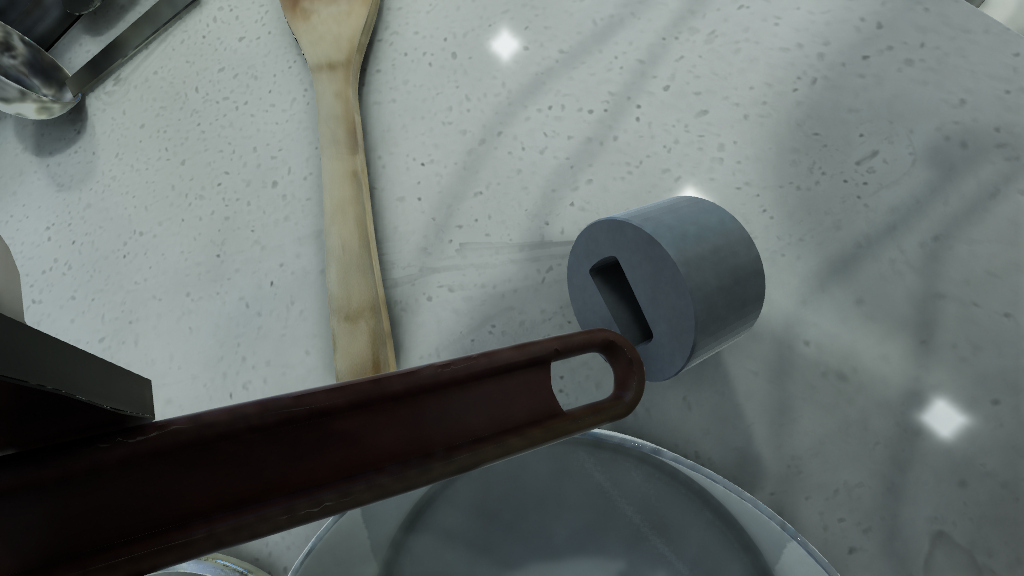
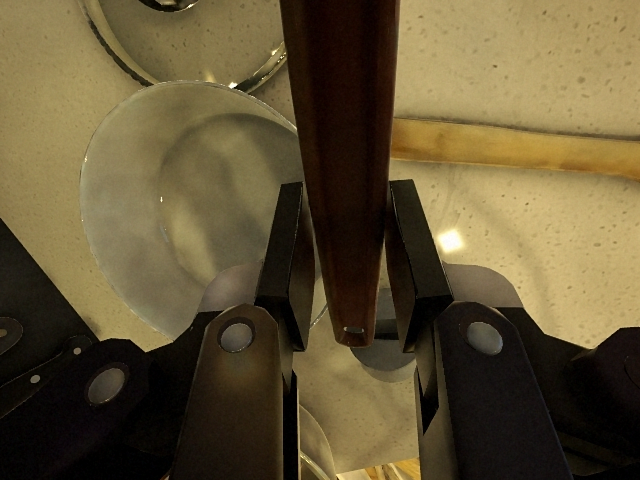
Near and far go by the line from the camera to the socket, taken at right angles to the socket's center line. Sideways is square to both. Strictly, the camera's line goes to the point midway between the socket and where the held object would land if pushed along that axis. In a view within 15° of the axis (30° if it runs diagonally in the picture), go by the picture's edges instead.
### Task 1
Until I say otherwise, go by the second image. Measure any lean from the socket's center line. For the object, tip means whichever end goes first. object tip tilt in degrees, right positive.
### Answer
-10
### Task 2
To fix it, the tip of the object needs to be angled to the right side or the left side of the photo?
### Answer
It needs to be angled to the right side.
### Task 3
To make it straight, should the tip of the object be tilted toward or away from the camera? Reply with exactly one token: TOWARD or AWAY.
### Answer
TOWARD
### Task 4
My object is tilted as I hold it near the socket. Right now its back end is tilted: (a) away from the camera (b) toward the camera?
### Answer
b
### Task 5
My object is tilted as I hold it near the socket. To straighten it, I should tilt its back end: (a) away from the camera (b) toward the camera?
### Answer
a
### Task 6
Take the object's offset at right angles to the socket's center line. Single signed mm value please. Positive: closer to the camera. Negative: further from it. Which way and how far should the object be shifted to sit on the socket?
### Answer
-5.1
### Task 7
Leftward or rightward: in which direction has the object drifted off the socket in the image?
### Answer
Leftward
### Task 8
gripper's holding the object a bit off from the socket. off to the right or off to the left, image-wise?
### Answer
to the left
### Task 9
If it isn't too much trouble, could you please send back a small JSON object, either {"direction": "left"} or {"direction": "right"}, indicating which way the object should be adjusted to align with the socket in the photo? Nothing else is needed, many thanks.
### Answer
{"direction": "right"}
